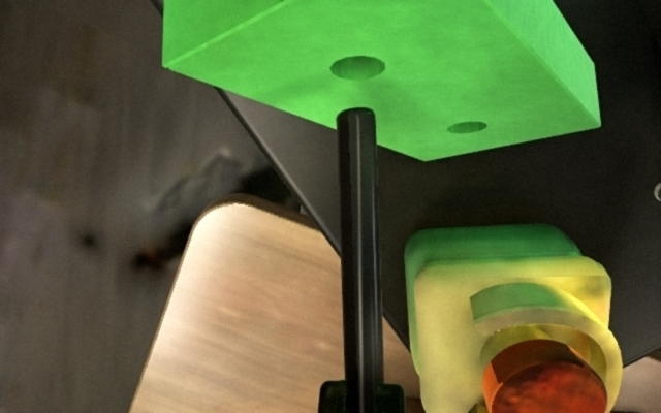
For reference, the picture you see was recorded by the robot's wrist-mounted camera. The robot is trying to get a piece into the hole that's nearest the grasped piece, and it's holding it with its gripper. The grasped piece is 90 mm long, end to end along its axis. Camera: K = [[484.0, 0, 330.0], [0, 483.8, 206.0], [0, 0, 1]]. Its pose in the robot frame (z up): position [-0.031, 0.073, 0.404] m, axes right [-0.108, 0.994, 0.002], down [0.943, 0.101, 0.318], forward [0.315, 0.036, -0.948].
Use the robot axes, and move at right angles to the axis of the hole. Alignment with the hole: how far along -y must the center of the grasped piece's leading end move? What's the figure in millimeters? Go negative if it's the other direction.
0
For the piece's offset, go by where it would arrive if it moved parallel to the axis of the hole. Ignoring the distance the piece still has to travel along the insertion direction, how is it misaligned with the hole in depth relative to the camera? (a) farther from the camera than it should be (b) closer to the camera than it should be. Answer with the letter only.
a
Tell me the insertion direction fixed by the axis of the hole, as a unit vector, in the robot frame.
[-0.88, -0.12, -0.46]
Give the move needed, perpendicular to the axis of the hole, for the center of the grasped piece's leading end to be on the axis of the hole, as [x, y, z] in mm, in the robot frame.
[-1.4, 0.4, 2.6]
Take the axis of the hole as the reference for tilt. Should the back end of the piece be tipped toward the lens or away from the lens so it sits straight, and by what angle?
Toward the lens, 9°
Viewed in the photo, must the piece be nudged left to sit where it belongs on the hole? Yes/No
No
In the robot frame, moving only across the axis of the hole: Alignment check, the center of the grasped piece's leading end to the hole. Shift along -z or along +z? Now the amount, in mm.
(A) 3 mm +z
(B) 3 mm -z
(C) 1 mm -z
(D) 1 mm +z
A
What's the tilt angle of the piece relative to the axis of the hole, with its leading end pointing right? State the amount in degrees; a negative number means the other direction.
0
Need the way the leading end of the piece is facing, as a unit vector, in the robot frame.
[-0.94, -0.14, -0.31]
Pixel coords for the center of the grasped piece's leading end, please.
(355,109)
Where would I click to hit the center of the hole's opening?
(357,68)
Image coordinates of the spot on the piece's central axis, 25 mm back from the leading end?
(359,211)
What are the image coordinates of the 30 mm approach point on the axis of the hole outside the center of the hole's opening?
(362,190)
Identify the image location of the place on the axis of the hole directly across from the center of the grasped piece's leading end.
(359,104)
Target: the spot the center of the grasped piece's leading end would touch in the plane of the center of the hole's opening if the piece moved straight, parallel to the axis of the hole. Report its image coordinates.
(354,73)
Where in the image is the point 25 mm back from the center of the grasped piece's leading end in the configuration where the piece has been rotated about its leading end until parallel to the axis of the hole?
(359,210)
